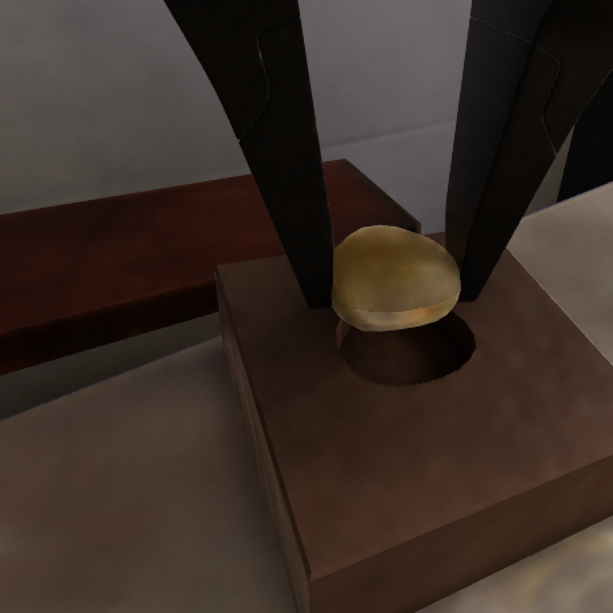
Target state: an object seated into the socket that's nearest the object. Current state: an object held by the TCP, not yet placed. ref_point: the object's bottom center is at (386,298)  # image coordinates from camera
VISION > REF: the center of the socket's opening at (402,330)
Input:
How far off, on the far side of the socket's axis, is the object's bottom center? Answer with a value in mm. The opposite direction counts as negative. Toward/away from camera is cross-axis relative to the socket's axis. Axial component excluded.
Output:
1.5
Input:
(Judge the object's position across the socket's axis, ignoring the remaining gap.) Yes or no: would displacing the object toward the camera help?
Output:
Yes
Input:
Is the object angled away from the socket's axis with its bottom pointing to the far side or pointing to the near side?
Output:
Near side
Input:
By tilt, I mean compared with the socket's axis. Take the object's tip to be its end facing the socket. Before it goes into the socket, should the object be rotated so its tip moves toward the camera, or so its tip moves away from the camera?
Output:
It should be rotated so its tip moves away from the camera.
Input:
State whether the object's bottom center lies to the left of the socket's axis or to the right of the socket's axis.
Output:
Left
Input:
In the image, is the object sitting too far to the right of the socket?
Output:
No
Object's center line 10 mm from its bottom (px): (388,252)
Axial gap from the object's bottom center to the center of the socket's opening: 6.6 mm
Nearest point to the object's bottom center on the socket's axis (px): (404,304)
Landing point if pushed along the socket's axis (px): (384,324)
